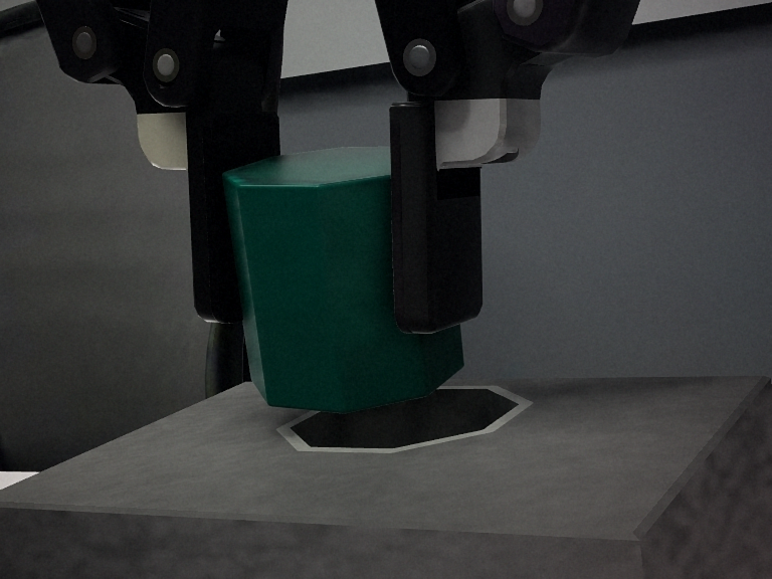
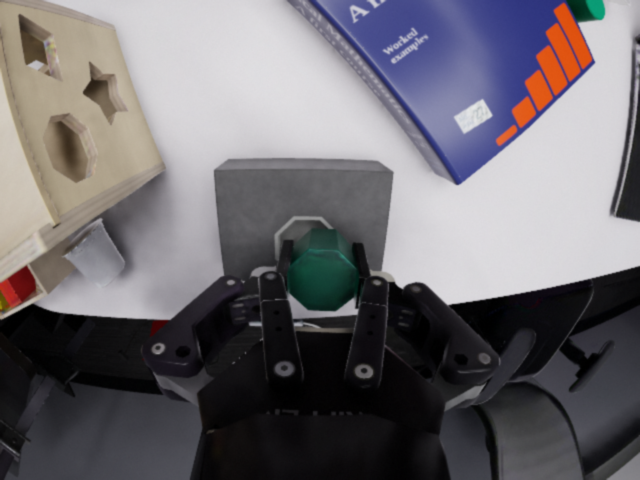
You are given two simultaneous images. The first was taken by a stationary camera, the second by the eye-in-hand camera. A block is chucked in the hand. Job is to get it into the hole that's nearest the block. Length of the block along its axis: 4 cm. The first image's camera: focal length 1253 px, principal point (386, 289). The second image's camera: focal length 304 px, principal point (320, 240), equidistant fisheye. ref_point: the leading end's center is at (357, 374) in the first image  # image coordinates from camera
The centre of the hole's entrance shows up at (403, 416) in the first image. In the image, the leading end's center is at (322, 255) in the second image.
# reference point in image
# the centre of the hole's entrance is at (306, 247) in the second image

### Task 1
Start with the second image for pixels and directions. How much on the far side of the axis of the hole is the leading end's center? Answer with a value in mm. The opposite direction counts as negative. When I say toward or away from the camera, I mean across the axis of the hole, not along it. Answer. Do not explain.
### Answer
3.9
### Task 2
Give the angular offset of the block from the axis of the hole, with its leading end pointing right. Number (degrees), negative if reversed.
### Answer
4
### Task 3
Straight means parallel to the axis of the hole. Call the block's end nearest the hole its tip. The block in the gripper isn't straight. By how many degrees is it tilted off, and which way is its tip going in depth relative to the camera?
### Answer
6°, tip away from the camera
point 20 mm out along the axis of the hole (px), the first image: (389, 307)
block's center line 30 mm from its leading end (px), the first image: (339, 216)
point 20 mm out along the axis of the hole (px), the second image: (307, 261)
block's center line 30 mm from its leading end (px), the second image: (322, 275)
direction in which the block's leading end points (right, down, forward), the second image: [0.01, -0.32, 0.95]
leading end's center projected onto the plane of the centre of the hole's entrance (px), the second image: (321, 250)
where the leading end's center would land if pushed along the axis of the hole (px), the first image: (362, 412)
